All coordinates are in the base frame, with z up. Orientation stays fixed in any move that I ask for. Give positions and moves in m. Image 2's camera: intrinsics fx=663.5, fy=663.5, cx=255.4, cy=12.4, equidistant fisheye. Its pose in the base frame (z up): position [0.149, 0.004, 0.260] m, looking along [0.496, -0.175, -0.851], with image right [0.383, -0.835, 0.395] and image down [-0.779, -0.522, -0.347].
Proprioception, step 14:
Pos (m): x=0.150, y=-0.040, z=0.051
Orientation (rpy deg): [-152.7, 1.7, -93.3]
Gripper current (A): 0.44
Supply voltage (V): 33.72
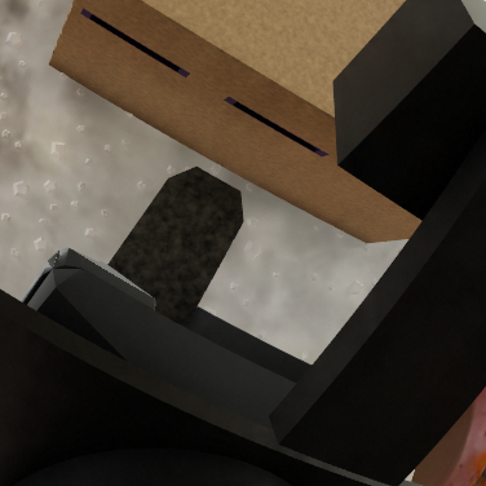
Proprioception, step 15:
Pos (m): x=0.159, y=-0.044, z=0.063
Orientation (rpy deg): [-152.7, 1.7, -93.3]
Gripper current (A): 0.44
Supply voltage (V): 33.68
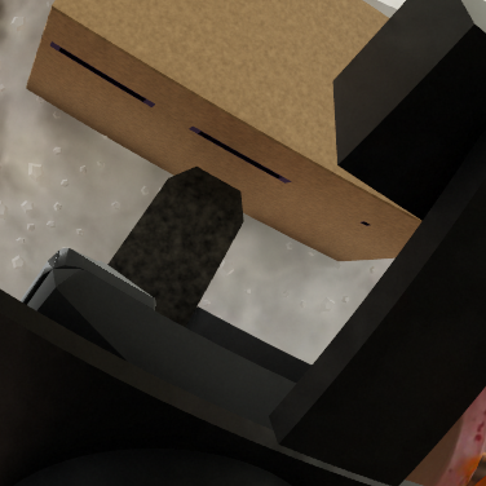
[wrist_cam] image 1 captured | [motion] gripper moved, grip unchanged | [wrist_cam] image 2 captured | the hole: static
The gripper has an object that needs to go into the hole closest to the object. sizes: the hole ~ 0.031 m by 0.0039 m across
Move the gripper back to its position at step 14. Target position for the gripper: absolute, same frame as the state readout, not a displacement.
x=0.150, y=-0.040, z=0.051
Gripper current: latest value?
0.44 A
